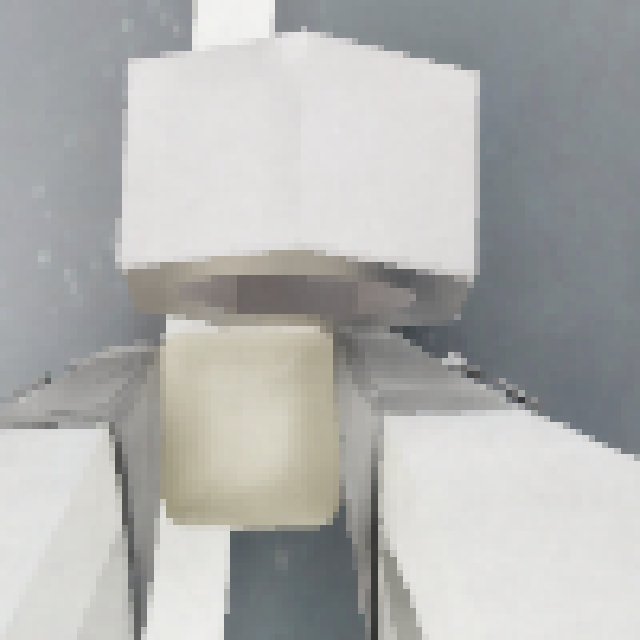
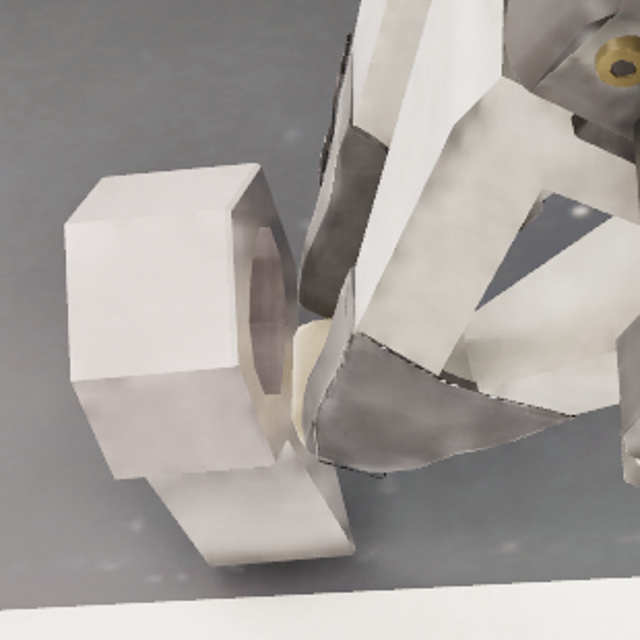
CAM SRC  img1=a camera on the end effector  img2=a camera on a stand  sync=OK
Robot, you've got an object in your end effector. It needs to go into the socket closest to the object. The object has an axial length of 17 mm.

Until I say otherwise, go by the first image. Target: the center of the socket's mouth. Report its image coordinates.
[296, 296]
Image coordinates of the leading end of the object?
[247, 332]
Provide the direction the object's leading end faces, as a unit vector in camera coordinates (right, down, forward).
[-0.03, -0.97, 0.25]
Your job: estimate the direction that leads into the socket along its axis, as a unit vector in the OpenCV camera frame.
[0.04, -0.97, 0.26]
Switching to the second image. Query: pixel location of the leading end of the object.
[296, 387]
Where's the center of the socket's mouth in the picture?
[268, 312]
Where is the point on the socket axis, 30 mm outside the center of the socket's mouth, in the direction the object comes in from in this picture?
[544, 288]
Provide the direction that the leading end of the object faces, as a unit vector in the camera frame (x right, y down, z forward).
[-0.99, 0.13, 0.03]
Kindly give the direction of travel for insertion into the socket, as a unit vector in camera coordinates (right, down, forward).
[-0.99, 0.09, 0.08]
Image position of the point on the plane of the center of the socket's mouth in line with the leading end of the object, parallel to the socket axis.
[282, 388]
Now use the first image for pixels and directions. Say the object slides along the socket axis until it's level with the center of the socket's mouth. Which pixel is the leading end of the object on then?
[248, 315]
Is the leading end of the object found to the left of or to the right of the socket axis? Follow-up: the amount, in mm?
4 mm left
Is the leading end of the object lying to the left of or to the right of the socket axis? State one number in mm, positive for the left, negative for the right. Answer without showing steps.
4
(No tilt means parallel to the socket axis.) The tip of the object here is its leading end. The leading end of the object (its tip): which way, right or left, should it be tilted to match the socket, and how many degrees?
Right, 4°
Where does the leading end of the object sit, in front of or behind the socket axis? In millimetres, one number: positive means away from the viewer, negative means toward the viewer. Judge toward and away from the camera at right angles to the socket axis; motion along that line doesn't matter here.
8
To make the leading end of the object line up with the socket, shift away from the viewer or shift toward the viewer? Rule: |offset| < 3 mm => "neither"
toward
